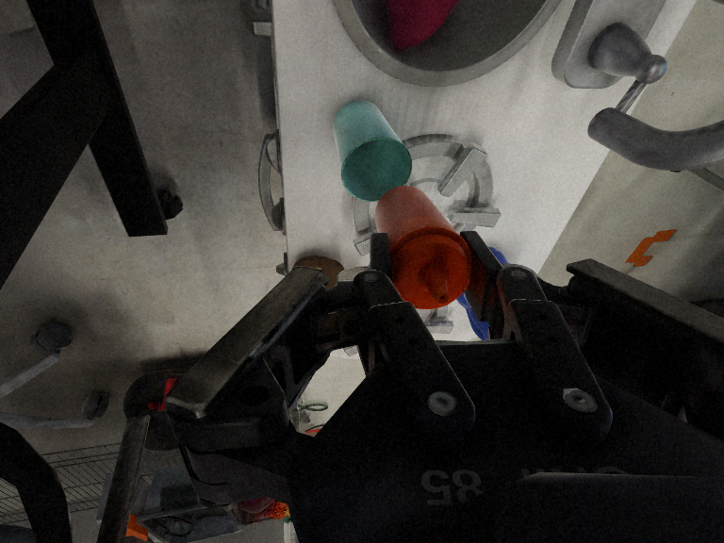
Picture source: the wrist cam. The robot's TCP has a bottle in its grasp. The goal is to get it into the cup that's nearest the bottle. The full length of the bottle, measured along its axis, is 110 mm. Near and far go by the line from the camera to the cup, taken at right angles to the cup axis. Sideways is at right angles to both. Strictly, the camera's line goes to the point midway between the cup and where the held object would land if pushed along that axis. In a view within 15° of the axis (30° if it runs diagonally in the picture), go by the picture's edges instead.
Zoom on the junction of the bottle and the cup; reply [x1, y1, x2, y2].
[310, 50, 670, 410]
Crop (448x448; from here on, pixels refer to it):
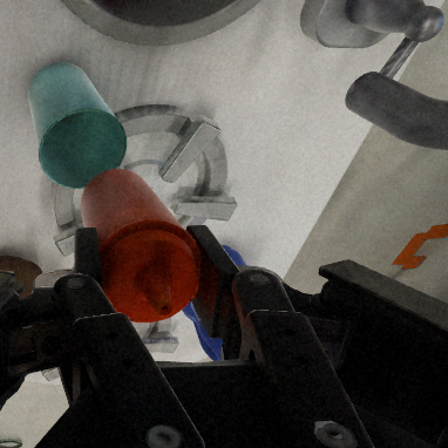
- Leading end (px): (115,203)
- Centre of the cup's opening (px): (83,151)
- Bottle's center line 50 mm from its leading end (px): (131,238)
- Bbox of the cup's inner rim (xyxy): [41, 110, 125, 187]
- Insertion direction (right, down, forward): [-0.19, -0.71, 0.68]
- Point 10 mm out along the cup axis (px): (87,162)
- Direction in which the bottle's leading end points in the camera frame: [-0.02, -0.40, 0.92]
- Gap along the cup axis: 41.5 mm
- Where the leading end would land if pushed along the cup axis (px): (95,156)
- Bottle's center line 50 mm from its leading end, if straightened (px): (148,279)
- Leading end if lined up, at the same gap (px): (103,199)
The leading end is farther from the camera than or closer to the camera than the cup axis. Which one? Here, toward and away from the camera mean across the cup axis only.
Farther
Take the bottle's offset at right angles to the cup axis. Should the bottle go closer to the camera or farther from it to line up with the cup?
Closer
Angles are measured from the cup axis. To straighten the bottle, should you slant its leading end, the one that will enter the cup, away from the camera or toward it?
toward
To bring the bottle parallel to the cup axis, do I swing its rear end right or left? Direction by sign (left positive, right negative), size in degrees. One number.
0
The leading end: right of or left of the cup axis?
Right
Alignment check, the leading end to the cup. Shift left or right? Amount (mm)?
Left, 4.5 mm
